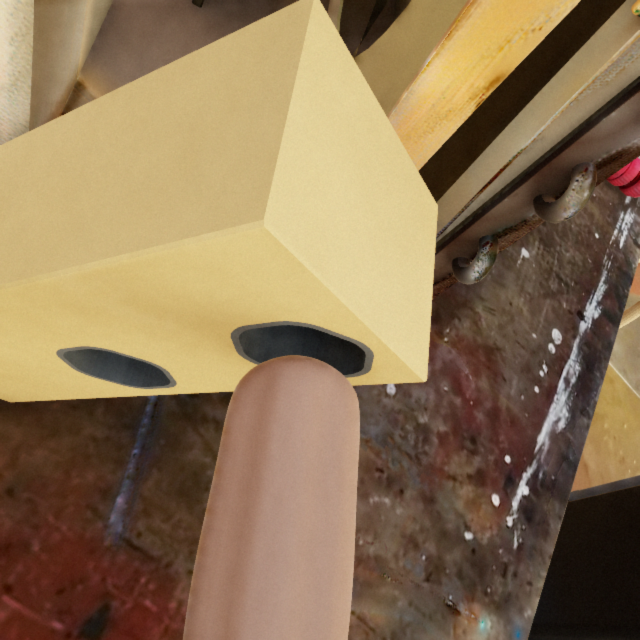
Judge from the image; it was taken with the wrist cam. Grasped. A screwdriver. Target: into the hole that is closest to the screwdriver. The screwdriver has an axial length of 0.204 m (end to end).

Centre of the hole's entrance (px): [302, 353]
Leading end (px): [299, 374]
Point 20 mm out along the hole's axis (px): [289, 431]
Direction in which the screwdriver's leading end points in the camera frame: [0.08, -0.81, 0.58]
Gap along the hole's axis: 5.6 mm
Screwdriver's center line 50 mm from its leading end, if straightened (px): [262, 599]
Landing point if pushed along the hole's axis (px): [303, 353]
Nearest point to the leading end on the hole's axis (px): [298, 374]
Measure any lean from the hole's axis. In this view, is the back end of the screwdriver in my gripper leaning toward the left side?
No
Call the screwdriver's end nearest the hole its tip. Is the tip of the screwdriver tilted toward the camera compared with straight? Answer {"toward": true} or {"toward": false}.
{"toward": false}
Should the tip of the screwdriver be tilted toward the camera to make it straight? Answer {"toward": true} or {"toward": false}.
{"toward": true}
